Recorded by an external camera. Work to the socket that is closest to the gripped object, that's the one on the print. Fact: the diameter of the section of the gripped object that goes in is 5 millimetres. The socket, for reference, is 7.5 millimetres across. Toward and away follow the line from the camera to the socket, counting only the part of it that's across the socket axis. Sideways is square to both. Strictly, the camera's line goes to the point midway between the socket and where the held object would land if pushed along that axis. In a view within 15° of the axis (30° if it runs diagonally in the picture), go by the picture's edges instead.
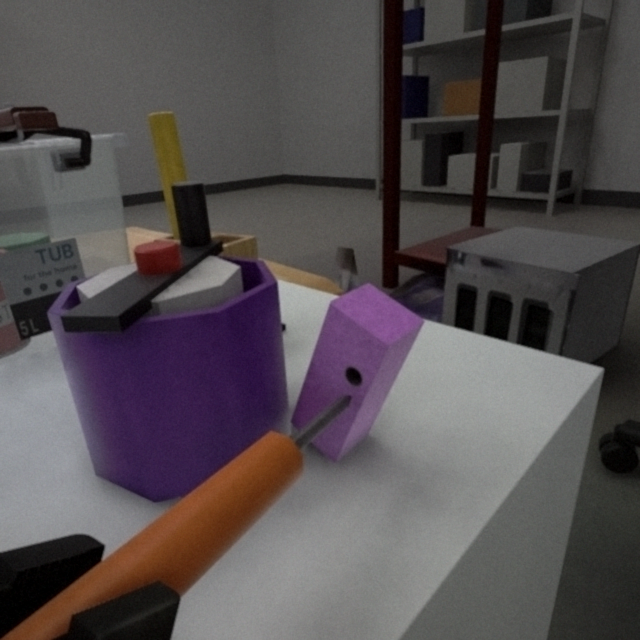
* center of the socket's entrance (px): x=353, y=376
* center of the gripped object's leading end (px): x=349, y=396
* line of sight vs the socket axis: 45.9°
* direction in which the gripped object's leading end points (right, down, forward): [0.50, -0.26, 0.82]
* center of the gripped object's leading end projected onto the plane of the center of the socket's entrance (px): x=352, y=394
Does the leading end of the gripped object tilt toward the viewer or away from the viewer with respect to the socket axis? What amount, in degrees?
away, 11.0°
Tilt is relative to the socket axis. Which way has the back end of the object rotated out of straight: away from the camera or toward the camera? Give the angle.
Toward the camera, 11.0°
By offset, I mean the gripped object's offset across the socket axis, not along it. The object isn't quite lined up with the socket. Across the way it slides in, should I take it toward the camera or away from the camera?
toward
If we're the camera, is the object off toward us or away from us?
away from us
